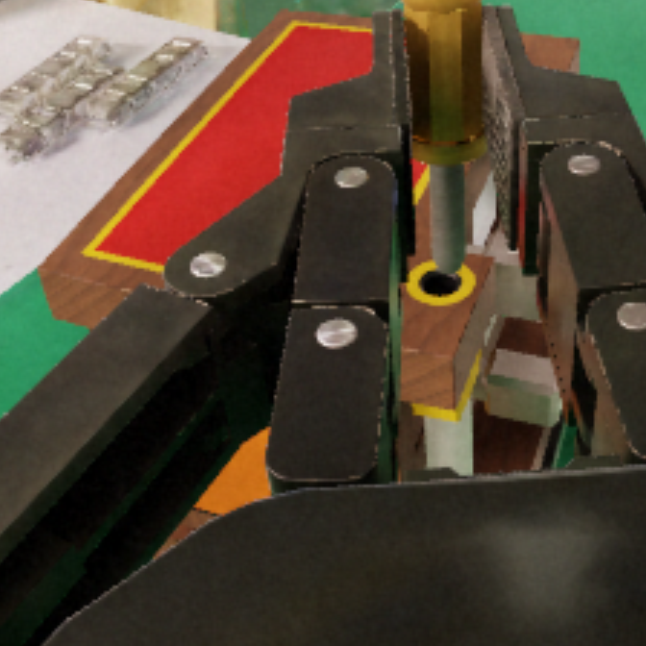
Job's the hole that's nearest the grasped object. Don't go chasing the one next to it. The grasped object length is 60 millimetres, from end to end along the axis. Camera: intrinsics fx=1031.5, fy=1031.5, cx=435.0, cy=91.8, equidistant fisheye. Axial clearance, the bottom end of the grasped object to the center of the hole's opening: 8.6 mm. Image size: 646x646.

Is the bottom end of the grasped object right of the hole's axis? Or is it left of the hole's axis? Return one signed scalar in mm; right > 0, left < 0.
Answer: 1.7
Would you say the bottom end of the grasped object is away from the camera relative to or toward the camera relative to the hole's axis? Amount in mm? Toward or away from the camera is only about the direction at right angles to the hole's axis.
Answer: 6.7 mm toward
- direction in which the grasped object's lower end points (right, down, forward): [0.03, 0.92, 0.39]
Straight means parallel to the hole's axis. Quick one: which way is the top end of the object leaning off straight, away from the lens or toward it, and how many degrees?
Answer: Away from the lens, 6.6°
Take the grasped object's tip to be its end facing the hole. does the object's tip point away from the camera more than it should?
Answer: no
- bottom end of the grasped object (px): (449, 269)
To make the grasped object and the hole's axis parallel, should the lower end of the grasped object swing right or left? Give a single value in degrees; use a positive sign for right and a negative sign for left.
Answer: 0.7
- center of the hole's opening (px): (440, 282)
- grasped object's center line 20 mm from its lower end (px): (446, 169)
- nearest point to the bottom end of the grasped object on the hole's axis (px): (438, 246)
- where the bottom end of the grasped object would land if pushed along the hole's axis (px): (450, 305)
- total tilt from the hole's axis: 6.6 degrees
